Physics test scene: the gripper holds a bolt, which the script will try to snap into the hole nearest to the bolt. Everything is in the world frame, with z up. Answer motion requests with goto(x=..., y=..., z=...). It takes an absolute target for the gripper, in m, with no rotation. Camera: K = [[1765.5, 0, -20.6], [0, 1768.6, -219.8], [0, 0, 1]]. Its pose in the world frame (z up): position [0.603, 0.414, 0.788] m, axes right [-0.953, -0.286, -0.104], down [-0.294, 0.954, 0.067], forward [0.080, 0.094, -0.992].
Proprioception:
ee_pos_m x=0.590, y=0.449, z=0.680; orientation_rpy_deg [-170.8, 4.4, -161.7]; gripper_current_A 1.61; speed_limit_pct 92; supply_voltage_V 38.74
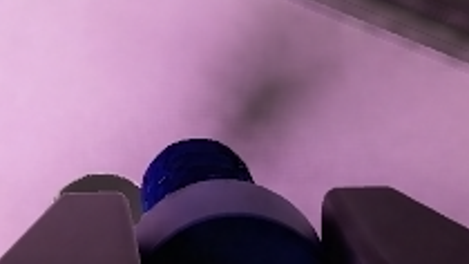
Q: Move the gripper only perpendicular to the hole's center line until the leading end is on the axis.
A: goto(x=0.595, y=0.456, z=0.680)

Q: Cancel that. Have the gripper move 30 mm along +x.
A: goto(x=0.620, y=0.449, z=0.680)
